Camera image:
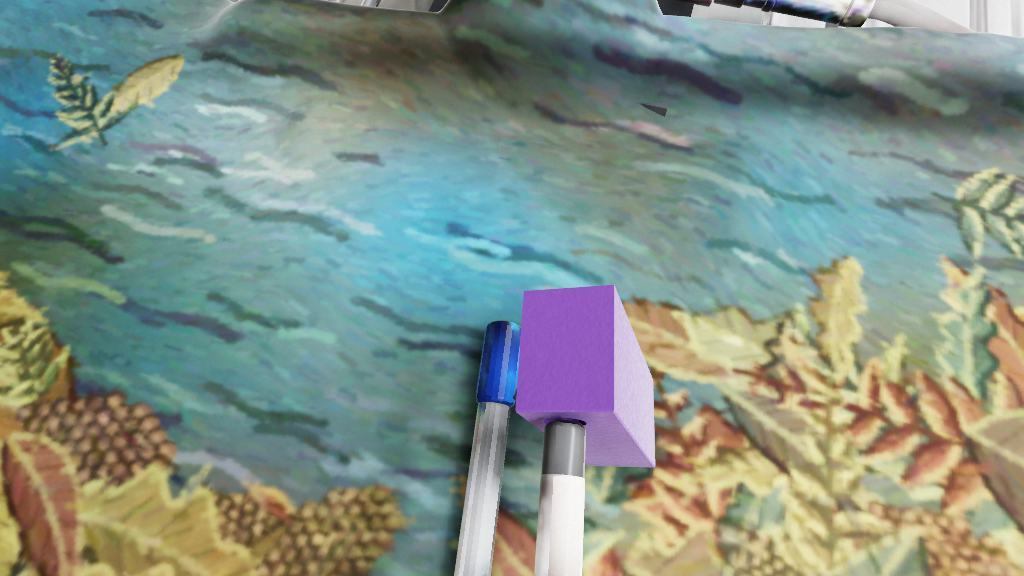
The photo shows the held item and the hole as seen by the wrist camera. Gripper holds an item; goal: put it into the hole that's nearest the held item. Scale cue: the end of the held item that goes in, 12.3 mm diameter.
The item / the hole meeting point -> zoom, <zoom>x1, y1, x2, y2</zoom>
<zoom>460, 376, 660, 576</zoom>
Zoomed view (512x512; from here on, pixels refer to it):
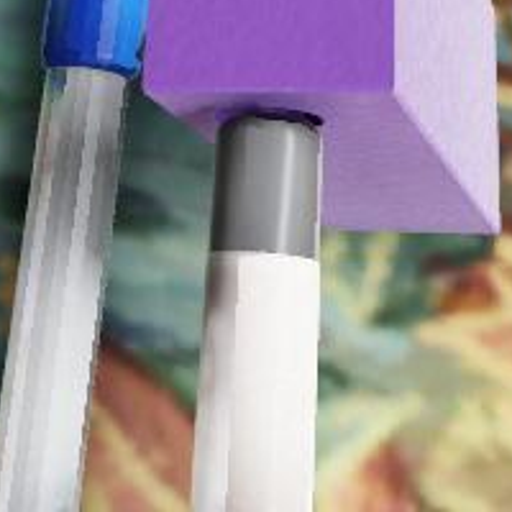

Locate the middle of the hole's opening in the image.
(267, 118)

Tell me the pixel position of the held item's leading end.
(269, 119)

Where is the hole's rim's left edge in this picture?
(210, 115)

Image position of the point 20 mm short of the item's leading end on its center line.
(260, 307)

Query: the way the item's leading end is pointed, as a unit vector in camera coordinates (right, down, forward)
[0.08, -0.92, 0.39]

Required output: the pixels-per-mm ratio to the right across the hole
8.7

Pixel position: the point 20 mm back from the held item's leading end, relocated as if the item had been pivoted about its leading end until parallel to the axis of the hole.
(263, 307)

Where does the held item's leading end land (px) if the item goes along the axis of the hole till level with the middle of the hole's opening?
(270, 108)

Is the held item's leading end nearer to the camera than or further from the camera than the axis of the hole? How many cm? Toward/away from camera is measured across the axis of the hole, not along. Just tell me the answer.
nearer, 0.59 cm

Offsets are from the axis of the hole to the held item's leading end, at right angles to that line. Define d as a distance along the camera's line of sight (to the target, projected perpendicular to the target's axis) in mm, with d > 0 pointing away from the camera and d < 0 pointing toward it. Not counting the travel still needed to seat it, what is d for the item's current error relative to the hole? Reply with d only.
-5.9

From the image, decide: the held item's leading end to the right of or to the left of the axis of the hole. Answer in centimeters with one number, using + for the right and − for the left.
0.03

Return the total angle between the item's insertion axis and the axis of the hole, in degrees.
1°
